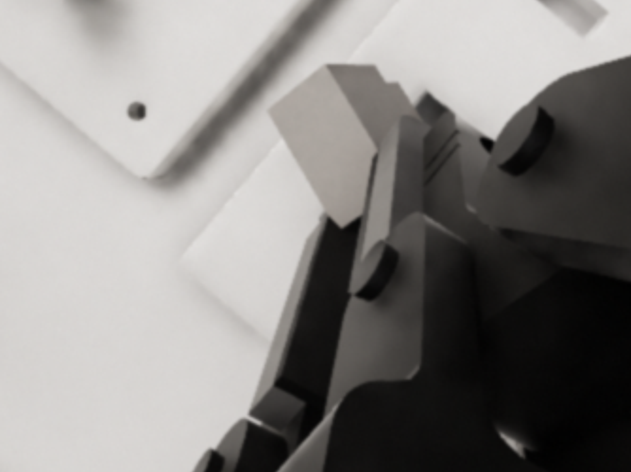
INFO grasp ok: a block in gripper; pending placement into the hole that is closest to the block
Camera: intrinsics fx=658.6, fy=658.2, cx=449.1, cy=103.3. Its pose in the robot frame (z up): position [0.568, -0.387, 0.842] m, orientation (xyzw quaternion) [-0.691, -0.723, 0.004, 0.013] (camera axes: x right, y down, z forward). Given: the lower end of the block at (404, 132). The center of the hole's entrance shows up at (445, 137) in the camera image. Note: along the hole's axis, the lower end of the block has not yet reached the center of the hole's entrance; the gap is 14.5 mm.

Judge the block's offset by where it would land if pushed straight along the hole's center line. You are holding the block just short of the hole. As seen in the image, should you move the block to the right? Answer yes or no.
Yes

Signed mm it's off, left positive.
7.4 mm

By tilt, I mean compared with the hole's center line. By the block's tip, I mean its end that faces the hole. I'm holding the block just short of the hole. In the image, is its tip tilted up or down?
Up

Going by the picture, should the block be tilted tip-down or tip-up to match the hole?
tip-down

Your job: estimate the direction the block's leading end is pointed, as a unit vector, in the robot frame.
[-0.09, 0.36, -0.93]

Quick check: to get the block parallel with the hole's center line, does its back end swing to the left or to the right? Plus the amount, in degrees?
21° right

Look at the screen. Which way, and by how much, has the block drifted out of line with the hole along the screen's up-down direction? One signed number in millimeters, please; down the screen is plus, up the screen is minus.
-1.4 mm

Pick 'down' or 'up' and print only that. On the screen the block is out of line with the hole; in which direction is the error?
up

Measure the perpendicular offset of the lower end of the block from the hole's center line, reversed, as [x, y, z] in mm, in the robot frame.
[1.1, 7.4, 0.0]

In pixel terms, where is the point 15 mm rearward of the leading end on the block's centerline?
(366, 140)

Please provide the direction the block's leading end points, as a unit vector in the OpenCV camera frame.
[0.35, -0.05, 0.94]

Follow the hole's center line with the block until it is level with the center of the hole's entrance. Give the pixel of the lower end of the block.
(408, 130)

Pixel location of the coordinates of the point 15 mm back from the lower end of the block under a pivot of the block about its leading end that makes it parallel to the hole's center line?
(399, 133)
